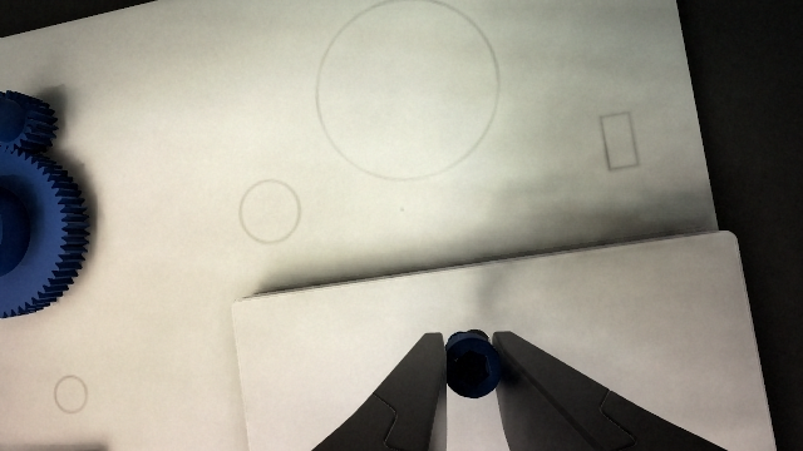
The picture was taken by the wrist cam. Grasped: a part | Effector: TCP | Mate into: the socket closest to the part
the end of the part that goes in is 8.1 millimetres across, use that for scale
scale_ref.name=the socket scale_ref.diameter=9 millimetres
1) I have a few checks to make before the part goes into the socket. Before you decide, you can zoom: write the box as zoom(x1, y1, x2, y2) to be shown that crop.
zoom(390, 280, 520, 410)
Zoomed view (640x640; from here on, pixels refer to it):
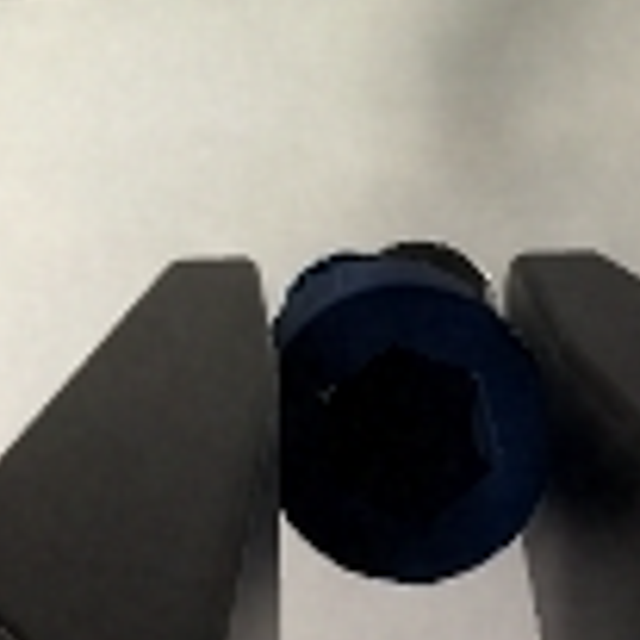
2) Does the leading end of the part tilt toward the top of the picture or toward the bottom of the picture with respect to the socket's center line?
down
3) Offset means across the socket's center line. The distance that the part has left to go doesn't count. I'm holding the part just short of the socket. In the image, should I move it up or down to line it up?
down
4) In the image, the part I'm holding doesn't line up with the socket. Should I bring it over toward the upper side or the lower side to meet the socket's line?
lower
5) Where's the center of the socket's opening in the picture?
x=421, y=318
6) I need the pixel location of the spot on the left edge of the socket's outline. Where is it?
x=344, y=315
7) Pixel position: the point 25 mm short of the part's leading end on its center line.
x=398, y=417
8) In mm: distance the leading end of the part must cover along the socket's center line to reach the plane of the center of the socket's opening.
Unclear when looking along the axis: about 5 to 20 mm. A look from the side would settle it.
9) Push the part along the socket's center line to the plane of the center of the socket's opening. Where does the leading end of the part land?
x=355, y=283
